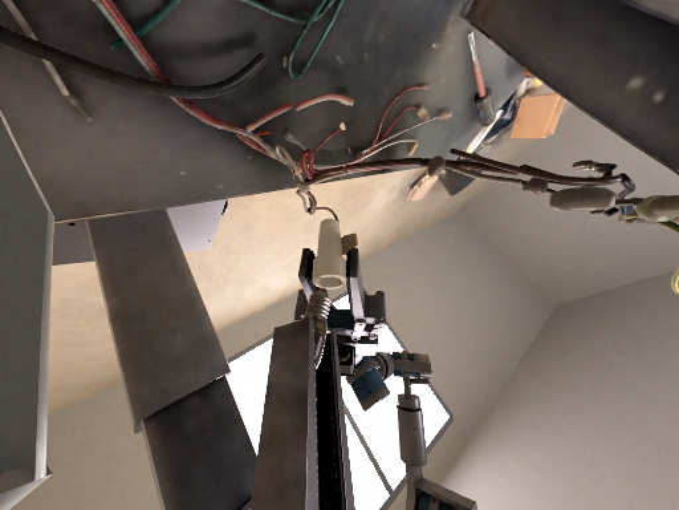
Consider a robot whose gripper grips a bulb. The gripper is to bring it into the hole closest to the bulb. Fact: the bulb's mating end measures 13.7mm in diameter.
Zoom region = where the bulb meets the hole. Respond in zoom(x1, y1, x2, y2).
zoom(250, 220, 390, 360)
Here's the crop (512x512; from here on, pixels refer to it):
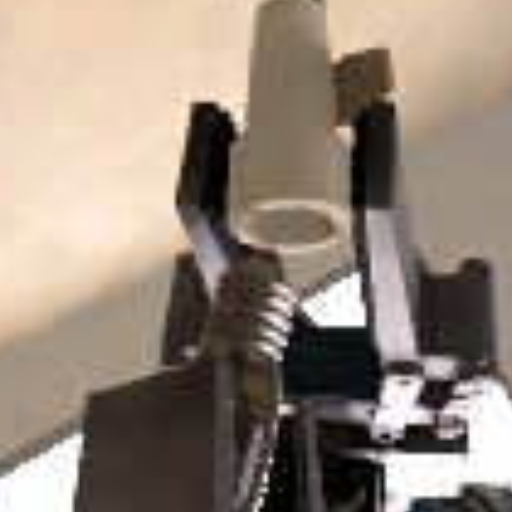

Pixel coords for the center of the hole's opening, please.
(290, 227)

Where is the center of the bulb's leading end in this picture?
(264, 259)

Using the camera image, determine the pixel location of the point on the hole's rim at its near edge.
(291, 207)

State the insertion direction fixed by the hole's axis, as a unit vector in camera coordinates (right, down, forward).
[-0.02, -0.84, 0.54]

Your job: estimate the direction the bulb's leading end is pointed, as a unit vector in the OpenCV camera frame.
[0.21, -0.85, 0.49]

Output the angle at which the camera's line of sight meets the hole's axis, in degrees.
64

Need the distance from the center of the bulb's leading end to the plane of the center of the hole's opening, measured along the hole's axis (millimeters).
5.1

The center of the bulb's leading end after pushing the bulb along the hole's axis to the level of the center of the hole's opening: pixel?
(265, 231)

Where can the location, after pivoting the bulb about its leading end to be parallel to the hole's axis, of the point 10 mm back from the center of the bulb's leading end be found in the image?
(263, 316)

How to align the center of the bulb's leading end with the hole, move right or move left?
Right

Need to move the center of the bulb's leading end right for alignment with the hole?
Yes

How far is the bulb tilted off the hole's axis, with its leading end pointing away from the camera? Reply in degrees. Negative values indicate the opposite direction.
-4

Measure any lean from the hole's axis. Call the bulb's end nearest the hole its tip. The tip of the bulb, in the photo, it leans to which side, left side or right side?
right

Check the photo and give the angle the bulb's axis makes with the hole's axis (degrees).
14

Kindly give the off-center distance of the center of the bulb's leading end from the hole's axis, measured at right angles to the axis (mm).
4.5
